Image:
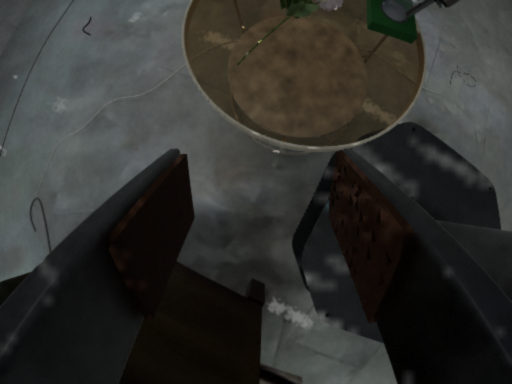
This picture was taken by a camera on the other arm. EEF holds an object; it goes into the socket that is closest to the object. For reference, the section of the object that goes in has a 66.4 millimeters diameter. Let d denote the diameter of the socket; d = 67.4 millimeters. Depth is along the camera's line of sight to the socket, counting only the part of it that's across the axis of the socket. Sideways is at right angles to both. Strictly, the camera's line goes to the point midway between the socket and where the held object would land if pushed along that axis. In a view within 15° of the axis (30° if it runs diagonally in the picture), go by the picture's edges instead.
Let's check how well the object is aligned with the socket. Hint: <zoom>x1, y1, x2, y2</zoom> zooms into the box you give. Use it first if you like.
<zoom>350, 0, 450, 100</zoom>
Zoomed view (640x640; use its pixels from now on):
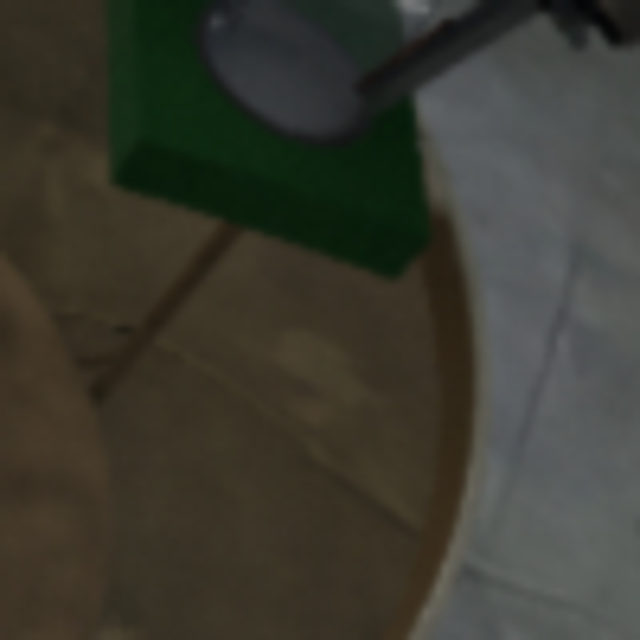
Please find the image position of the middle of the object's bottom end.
[281, 70]
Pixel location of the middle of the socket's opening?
[286, 69]
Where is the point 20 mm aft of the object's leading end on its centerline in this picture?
[301, 39]
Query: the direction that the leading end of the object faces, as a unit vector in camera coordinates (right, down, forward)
[0.03, 0.03, 1.00]
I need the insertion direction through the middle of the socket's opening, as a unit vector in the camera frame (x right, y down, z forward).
[0.03, 0.01, 1.00]
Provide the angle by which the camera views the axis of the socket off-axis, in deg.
50
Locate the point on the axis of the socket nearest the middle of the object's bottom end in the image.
[287, 68]
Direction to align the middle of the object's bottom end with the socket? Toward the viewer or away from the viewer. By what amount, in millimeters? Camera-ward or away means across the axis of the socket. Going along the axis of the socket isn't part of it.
Unclear from this view: somewhere between 6.0 mm toward and 12.0 mm away. A closer look or another angle would help.
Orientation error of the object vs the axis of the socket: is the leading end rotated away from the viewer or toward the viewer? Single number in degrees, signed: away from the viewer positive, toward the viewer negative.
-1
